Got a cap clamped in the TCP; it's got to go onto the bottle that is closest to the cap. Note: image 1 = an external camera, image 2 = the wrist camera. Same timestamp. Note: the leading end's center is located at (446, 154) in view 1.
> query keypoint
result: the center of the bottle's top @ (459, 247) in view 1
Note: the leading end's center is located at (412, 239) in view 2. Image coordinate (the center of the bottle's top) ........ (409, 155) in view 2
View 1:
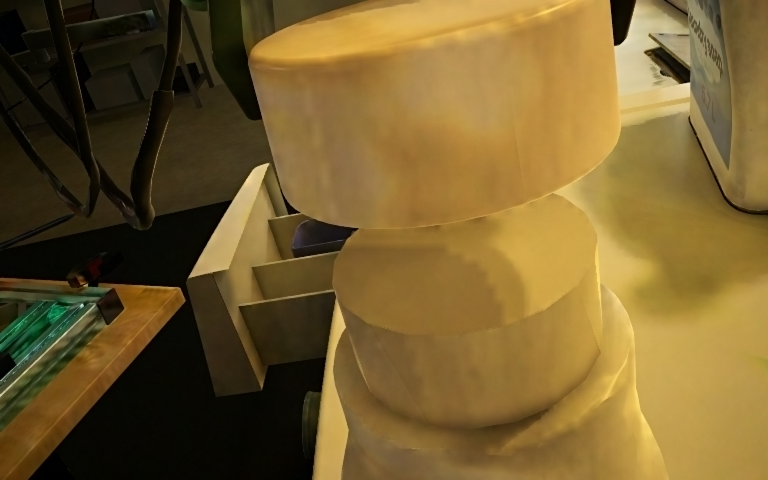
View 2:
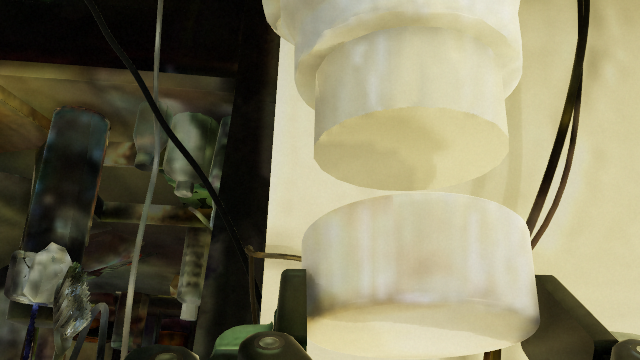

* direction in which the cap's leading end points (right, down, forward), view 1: [0.21, 0.87, 0.44]
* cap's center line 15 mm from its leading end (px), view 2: (415, 291)
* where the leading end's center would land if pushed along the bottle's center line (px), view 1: (465, 258)
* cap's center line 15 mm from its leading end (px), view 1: (431, 75)

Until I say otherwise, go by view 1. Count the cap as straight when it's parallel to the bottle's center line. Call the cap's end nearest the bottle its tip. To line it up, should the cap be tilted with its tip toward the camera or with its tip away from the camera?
Tilt it 5.0° with its tip away from the camera.

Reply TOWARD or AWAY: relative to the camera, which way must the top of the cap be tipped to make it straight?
TOWARD
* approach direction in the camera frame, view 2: [0.02, -0.92, 0.39]
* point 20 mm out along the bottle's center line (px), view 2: (412, 221)
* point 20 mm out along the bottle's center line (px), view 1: (443, 162)

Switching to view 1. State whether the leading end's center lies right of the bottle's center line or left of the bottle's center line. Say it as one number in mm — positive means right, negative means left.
0.7

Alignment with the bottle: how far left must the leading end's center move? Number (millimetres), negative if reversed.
0.7
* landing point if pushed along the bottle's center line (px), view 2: (409, 162)

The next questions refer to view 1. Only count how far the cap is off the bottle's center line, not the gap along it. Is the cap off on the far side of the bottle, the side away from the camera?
No

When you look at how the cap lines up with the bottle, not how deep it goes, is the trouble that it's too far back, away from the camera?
No

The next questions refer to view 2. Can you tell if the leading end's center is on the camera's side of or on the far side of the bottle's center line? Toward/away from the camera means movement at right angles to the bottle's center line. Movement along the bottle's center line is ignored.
far side

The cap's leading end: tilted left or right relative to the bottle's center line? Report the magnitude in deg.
1.0° left
